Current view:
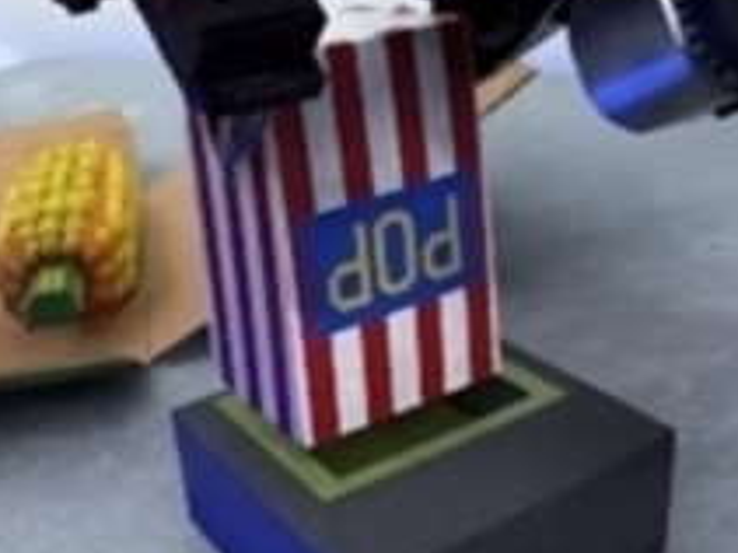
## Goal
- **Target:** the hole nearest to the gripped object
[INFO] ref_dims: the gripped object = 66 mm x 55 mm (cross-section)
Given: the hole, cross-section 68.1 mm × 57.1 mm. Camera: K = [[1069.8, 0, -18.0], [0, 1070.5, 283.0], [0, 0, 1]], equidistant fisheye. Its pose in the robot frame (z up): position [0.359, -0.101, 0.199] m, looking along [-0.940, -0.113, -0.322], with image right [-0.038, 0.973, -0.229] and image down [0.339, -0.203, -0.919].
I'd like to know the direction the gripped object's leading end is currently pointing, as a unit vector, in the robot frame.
[0.00, -0.02, -1.00]

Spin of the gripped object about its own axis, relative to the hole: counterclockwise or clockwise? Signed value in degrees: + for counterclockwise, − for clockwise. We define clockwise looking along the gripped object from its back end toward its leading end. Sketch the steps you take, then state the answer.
Across its leading end, its midline runs from x=256, y=410 to x=444, y=341
Matched to the hole, that would run from x=255, y=410 to x=444, y=341
So it's rolled about 0°
=> 0

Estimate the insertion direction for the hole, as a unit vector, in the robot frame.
[0.00, 0.00, -1.00]

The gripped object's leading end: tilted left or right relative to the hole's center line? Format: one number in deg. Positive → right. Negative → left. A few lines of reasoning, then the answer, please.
Leading end at x=354, y=374
50 mm back along its center line: x=339, y=211
If it were straight, that would be at x=336, y=212
The difference has a component of 3.0 px right
At about 3.59 px/mm, that's 3.0 / 3.59 = 0.8 mm
Its back end leans asin(0.8 / 50) = 1° that way, so its leading end points left
=> -1

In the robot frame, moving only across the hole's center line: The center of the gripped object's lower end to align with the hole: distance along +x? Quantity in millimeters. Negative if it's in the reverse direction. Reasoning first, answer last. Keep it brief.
Move right ≈ 8.8 mm, along [0.25, 0.97, 0.00]
Move to the far side ≈ 1.9 mm, along [-0.97, 0.25, 0.00]
x: 8.8 × 0.25 + 1.9 × -0.97 = 0.4 mm
=> 0.4

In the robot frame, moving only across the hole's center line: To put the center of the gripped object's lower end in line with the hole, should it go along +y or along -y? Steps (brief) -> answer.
Move right ≈ 8.8 mm, along [0.25, 0.97, 0.00]
Move to the far side ≈ 1.9 mm, along [-0.97, 0.25, 0.00]
y: 8.8 × 0.97 + 1.9 × 0.25 = 9.0 mm
=> +y

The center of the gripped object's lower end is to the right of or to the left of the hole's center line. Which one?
Left

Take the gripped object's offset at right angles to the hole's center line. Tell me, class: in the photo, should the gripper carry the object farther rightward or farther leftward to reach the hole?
It should carry it farther rightward.

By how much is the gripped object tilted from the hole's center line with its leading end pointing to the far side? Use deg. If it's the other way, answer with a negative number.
0

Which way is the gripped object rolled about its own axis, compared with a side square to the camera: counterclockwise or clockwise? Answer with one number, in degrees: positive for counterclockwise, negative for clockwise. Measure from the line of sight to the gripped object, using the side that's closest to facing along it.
30

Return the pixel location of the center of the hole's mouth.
x=386, y=398

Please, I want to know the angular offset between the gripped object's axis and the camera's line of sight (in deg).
63

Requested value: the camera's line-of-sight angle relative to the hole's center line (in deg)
61

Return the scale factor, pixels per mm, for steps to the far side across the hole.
1.6

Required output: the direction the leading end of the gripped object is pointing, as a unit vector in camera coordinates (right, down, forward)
[0.21, 0.92, 0.32]

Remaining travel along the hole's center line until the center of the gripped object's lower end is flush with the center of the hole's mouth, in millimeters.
9.9 mm

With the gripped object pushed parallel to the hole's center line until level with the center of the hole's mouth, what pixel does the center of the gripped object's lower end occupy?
x=357, y=404
